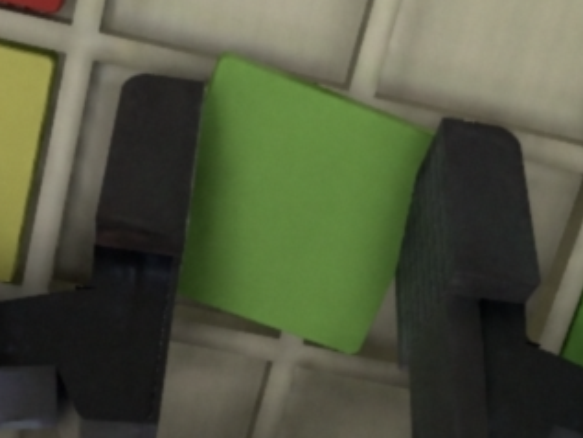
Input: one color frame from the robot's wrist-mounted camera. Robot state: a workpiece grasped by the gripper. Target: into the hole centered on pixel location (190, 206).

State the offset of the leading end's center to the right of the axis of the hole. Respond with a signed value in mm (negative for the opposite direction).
11
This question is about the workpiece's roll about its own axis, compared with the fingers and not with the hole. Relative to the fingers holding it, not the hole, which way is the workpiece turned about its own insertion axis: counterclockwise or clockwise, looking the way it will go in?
Clockwise
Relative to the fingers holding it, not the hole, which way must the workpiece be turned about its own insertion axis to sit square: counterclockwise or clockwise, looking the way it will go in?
Counterclockwise
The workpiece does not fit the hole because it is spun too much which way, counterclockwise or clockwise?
clockwise
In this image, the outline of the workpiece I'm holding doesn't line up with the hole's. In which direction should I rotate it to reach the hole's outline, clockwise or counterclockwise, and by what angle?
Counterclockwise, 8°.
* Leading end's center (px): x=290, y=202
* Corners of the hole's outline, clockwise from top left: x=92, y=58, x=343, y=116, x=279, y=340, x=45, y=292
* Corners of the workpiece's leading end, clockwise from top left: x=222, y=47, x=448, y=135, x=351, y=342, x=136, y=266
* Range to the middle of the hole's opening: 10.5 cm
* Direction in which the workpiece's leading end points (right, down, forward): [-0.03, -0.29, 0.96]
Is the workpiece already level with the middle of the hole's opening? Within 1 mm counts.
Yes
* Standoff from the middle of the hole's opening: 0 mm
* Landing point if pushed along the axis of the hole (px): x=289, y=200
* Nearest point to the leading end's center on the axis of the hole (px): x=190, y=207
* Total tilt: 1 degree
